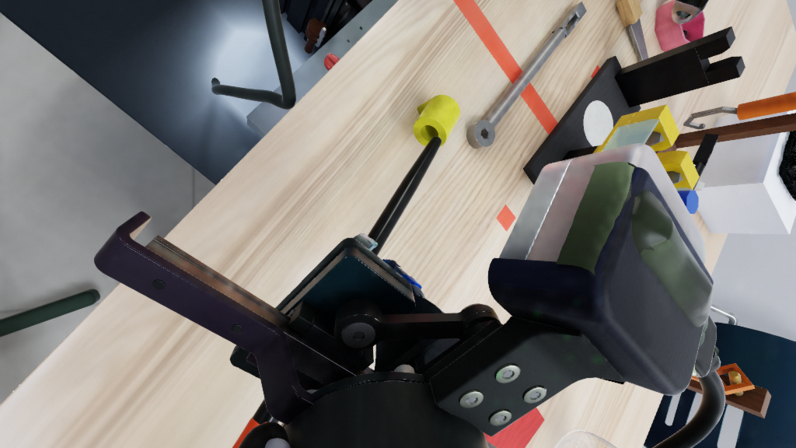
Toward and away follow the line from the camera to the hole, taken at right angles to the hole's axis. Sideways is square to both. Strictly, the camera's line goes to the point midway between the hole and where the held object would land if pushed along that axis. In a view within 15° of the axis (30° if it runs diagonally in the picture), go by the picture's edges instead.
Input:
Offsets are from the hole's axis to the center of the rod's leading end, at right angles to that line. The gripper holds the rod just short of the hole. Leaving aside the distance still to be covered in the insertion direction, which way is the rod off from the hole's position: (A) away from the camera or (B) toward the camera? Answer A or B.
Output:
B
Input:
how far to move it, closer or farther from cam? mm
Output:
farther, 4.2 mm
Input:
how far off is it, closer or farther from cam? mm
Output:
closer, 4.2 mm
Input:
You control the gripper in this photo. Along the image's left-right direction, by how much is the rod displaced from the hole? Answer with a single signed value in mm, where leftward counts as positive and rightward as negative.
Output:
-7.2 mm
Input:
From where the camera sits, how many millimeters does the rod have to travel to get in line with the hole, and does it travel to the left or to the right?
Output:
7.2 mm, to the left
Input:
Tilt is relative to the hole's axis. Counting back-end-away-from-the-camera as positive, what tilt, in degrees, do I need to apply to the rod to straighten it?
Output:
-5 degrees
